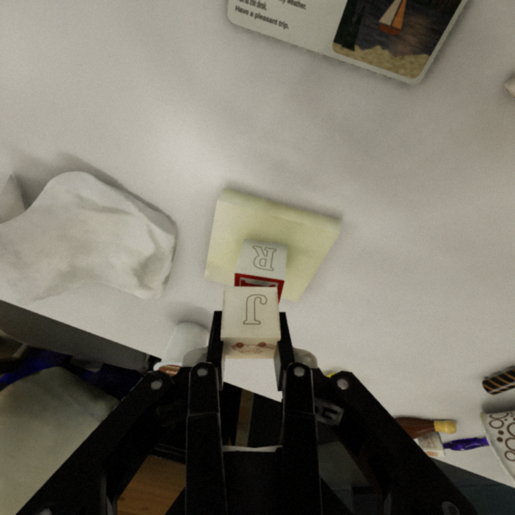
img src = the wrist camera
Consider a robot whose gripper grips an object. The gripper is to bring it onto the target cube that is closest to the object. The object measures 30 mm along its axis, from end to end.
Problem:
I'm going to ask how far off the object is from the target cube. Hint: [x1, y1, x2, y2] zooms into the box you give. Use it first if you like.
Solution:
[210, 270, 320, 380]
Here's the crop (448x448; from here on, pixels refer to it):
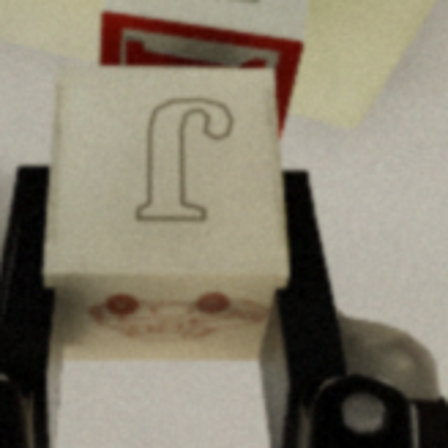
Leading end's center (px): [163, 119]
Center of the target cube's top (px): [193, 88]
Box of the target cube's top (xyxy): [94, 8, 305, 160]
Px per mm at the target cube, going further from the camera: 4.1
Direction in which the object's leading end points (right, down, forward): [-0.02, -0.76, 0.64]
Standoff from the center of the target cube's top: 6 mm
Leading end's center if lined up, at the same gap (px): [188, 122]
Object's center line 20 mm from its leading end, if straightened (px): [140, 238]
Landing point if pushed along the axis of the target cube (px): [169, 86]
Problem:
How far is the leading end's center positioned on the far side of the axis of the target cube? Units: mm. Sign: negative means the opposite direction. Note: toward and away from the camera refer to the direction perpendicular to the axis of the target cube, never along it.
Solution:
1
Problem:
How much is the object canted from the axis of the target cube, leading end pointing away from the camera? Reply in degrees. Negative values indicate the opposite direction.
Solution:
-4
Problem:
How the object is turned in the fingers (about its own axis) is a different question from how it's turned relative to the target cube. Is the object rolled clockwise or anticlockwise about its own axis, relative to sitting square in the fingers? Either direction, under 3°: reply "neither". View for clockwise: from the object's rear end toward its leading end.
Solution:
neither
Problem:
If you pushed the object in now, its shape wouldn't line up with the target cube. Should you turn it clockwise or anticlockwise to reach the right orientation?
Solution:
Turn it clockwise.
